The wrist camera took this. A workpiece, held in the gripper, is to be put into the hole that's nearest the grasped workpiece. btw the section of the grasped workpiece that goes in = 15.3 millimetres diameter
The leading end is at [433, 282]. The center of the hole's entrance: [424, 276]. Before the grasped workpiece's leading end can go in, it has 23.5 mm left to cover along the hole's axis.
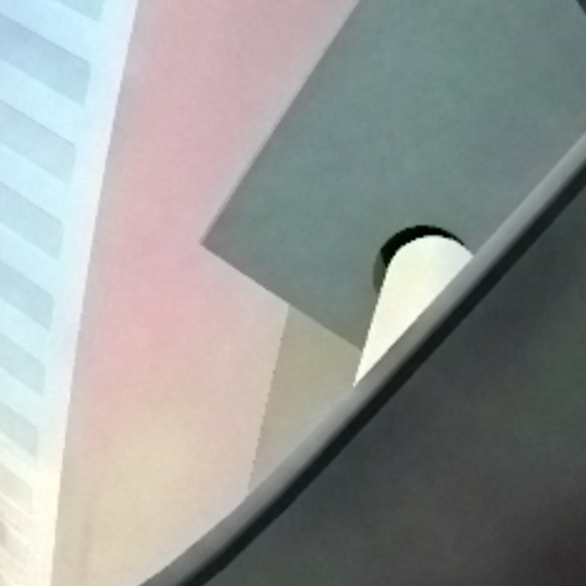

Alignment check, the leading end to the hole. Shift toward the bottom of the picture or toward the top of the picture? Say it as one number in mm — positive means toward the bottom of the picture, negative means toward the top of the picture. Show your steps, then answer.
Leading end at [433, 282], hole at [424, 276]
Gap along the axis ≈ 23.5 mm
Pushed straight in, it lands at [435, 252]
Its miss has a component of 24.1 px toward the top of the picture
Scale that way ≈ 5.55 px/mm
Offset = 24.1 / 5.55 = 4.3 mm
=> 4.3
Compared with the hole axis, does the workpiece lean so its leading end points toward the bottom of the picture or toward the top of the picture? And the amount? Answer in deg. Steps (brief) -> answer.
Leading end at [433, 282]
10 mm back along its center line: [432, 297]
If it were straight, that would be at [433, 298]
The difference has a component of 0.8 px toward the top of the picture
At about 6.54 px/mm, that's 0.8 / 6.54 = 0.1 mm
Its rear end leans asin(0.1 / 10) = 1° that way, so its leading end points toward the bottom of the picture
=> down, 1°
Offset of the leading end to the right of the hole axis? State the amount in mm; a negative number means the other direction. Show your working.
Leading end at [433, 282], hole at [424, 276]
Gap along the axis ≈ 23.5 mm
Pushed straight in, it lands at [435, 252]
Its miss has a component of 11.5 px to the right
Scale that way ≈ 5.69 px/mm
Offset = 11.5 / 5.69 = 2.0 mm
=> 2.0
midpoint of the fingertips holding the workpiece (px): [455, 558]
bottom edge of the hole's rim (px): [425, 326]
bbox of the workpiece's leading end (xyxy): [386, 235, 481, 329]
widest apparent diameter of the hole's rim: 104 px
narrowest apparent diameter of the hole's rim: 100 px
